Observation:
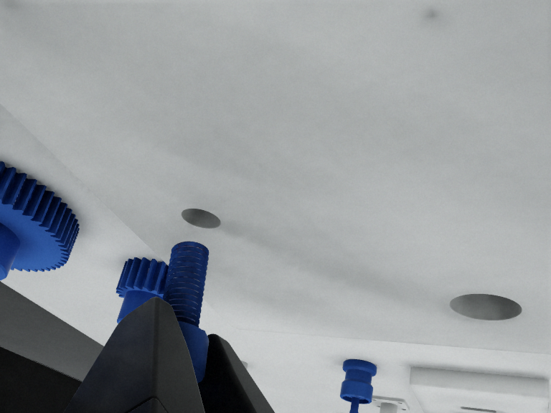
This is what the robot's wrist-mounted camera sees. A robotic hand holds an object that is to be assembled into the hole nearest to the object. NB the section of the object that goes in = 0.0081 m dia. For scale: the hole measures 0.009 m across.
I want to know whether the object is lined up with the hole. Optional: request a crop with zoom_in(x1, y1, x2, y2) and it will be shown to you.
zoom_in(90, 190, 300, 400)
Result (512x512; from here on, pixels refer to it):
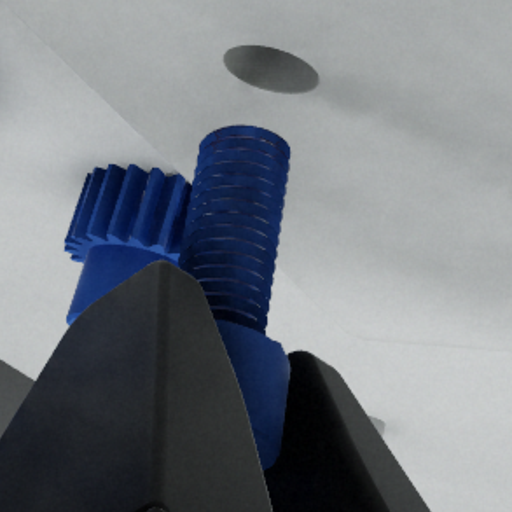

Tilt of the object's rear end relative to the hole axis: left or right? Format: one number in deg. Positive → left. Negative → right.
-6

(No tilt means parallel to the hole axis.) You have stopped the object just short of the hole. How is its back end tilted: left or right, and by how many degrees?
Right, 6°
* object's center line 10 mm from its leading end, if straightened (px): [215, 255]
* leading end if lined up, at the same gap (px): [244, 163]
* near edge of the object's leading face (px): [252, 124]
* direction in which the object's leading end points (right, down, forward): [0.05, -0.77, 0.64]

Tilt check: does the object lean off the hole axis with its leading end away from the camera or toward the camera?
away

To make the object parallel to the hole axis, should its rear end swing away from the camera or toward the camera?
away
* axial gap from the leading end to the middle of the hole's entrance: 9.6 mm

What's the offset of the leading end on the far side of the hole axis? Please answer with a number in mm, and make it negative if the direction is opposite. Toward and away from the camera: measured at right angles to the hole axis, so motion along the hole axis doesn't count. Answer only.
-2.9

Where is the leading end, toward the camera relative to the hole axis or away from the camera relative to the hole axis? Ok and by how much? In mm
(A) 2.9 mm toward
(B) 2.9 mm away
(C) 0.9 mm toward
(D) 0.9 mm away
A
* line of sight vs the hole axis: 65°
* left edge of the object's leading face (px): [199, 141]
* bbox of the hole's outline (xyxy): [223, 46, 317, 93]
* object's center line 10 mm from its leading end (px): [229, 247]
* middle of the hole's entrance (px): [270, 71]
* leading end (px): [245, 150]
